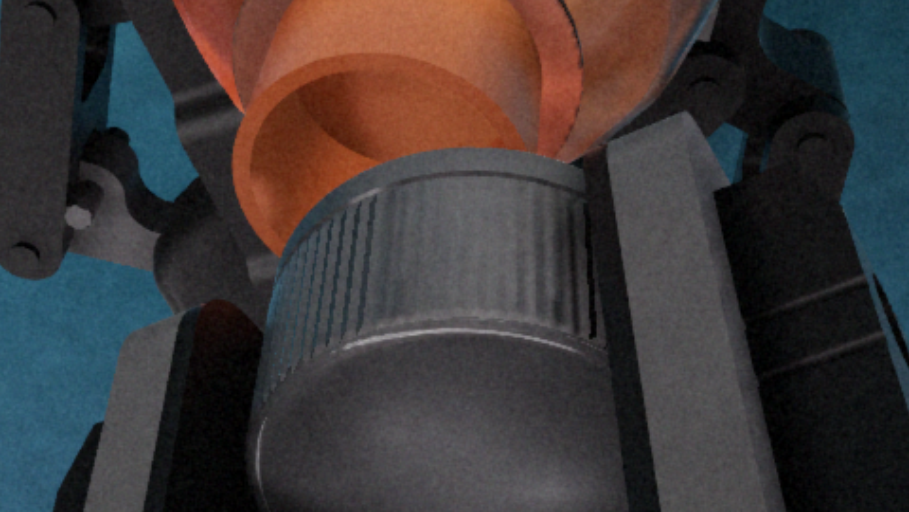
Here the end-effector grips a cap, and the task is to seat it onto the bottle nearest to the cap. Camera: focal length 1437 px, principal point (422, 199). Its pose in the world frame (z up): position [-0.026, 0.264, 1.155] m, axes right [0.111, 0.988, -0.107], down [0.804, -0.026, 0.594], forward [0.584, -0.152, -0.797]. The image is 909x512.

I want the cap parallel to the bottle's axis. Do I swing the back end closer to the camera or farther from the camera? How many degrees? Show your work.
If it were straight, the cap would be seen about 41° from end-on
It's seen about 43° from end-on
Its back end leans 43 - 41 = 2° farther from the camera, so its leading end points closer to the camera
Final answer: closer, 2 degrees
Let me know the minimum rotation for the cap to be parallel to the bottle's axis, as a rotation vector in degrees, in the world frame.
[3, -2, 0]
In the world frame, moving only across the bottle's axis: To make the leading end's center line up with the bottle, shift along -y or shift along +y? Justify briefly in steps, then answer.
Move right ≈ -8.9 mm, along [0.24, 0.97, 0.00]
Move farther from the camera ≈ 1.1 mm, along [0.97, -0.24, 0.00]
y: -8.9 × 0.97 + 1.1 × -0.24 = -8.9 mm
Final answer: -y
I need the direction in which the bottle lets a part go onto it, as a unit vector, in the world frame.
[0.00, 0.00, -1.00]
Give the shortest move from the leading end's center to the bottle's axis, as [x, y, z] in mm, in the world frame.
[-1.0, -8.9, 0.0]
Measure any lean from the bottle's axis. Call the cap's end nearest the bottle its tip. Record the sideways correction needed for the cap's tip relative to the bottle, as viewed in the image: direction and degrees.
Right, 4°
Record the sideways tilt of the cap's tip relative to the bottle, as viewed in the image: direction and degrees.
Left, 4°
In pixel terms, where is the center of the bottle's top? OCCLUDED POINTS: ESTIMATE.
(381, 184)
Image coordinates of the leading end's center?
(476, 308)
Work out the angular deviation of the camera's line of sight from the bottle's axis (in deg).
37 degrees
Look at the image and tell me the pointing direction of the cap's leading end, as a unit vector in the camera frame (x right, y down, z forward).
[0.05, -0.62, 0.78]
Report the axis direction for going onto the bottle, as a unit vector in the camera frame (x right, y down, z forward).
[0.11, -0.59, 0.80]
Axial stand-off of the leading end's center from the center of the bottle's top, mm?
14.6 mm
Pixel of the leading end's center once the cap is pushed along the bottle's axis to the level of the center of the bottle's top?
(490, 191)
